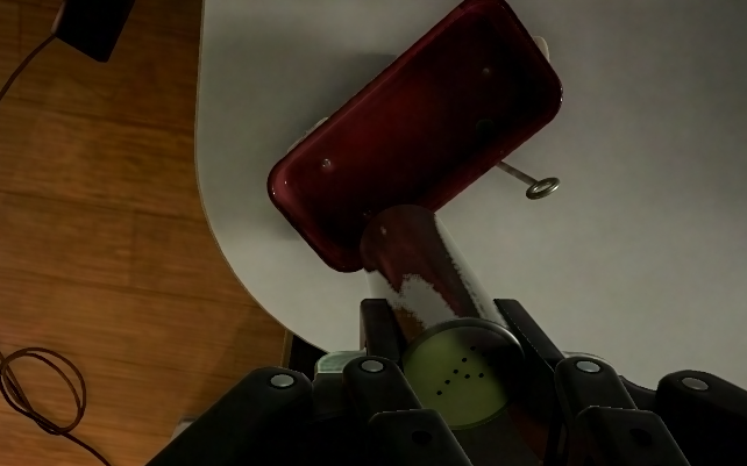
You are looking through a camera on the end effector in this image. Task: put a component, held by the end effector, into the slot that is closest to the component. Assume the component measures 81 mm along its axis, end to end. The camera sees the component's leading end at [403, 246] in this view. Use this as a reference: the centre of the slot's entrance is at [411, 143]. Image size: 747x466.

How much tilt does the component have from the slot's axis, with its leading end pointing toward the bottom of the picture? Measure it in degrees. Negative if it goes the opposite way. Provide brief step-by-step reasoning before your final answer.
Leading end at [403, 246]
50 mm back along its center line: [433, 313]
If it were straight, that would be at [422, 294]
The difference has a component of 19.9 px toward the bottom of the picture
At about 3.39 px/mm, that's 19.9 / 3.39 = 5.9 mm
Its tail end leans asin(5.9 / 50) = 7° that way, so its leading end points toward the top of the picture
=> -7
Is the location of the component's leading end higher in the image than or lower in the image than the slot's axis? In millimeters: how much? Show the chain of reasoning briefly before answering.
Leading end at [403, 246], slot at [411, 143]
Gap along the axis ≈ 5.2 mm
Pushed straight in, it lands at [402, 242]
Its miss has a component of 98.8 px toward the bottom of the picture
Scale that way ≈ 2.83 px/mm
Offset = 98.8 / 2.83 = 34.9 mm
=> Lower, 34.9 mm
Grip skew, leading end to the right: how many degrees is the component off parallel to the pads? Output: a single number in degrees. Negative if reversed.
-2
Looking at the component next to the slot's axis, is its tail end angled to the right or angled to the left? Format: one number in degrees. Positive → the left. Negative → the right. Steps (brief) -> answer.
Leading end at [403, 246]
50 mm back along its center line: [433, 313]
If it were straight, that would be at [422, 294]
The difference has a component of 11.8 px to the right
At about 3.64 px/mm, that's 11.8 / 3.64 = 3.2 mm
Its tail end leans asin(3.2 / 50) = 4° that way, so its leading end points to the left
=> -4
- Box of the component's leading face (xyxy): [359, 203, 447, 285]
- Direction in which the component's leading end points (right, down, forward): [-0.04, -0.42, 0.90]
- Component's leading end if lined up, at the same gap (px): [412, 145]
